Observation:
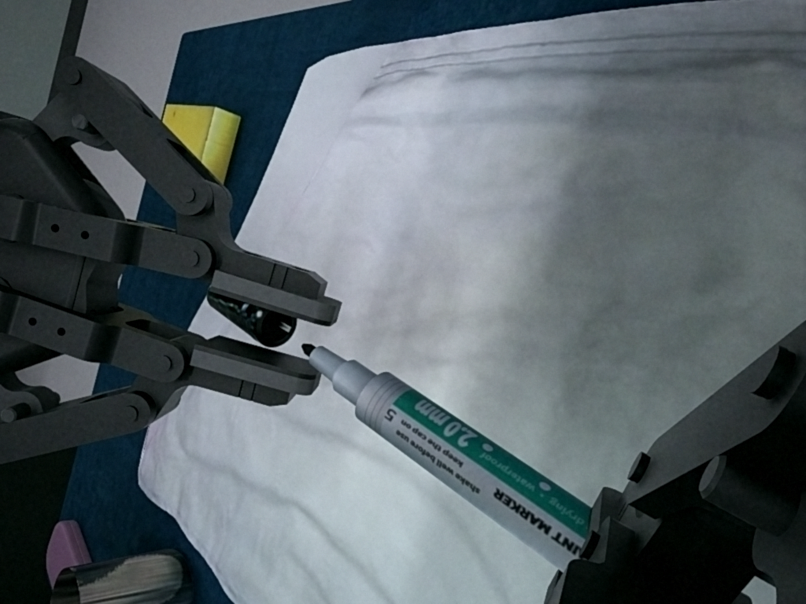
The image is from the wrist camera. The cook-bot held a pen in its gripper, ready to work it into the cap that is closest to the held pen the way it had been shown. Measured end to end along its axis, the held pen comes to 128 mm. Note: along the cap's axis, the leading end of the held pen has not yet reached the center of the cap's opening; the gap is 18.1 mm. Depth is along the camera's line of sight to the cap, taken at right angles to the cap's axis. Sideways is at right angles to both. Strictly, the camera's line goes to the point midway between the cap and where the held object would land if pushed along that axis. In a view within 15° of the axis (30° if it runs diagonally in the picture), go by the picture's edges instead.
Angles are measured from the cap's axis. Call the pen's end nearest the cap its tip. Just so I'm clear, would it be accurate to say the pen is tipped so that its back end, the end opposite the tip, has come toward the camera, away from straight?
No
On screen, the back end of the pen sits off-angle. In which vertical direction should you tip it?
Up
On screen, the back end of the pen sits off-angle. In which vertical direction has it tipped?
Down
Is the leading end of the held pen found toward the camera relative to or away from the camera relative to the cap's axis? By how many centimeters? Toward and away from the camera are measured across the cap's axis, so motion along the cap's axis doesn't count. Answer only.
0.0 cm
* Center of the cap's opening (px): (276, 324)
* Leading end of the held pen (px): (303, 345)
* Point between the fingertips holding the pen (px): (618, 570)
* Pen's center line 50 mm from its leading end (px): (422, 430)
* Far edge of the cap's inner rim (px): (289, 331)
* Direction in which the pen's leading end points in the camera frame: [-0.75, -0.44, 0.50]
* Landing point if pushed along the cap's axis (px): (274, 329)
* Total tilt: 17°
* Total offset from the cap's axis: 0.2 cm
